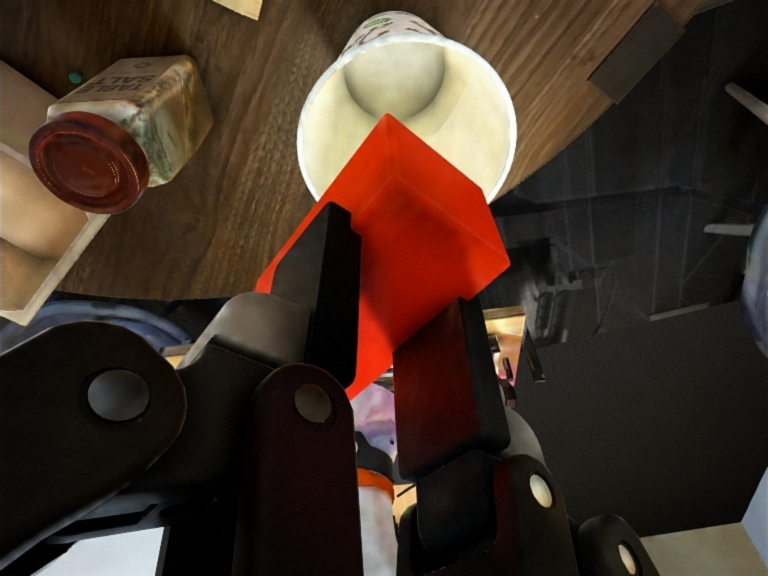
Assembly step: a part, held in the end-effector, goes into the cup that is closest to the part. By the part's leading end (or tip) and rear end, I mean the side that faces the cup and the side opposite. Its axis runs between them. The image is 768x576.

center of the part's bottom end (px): [362, 237]
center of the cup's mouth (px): [407, 154]
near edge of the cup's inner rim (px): [401, 41]
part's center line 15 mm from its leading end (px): [363, 275]
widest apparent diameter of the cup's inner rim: 209 px
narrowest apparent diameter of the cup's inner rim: 194 px
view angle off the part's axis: 35.5°
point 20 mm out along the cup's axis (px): [410, 178]
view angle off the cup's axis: 26.0°
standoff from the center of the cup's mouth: 80 mm
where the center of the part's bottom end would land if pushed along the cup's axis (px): [363, 113]

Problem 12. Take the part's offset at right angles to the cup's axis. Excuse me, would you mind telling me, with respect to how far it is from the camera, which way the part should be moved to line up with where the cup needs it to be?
Farther from the camera

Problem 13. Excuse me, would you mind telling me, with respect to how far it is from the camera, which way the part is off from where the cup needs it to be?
Too near the camera

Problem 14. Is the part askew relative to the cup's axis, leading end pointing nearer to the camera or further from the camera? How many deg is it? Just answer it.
nearer, 0.2°

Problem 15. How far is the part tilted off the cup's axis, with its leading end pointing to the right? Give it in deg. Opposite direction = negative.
-0.7
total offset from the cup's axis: 24 mm
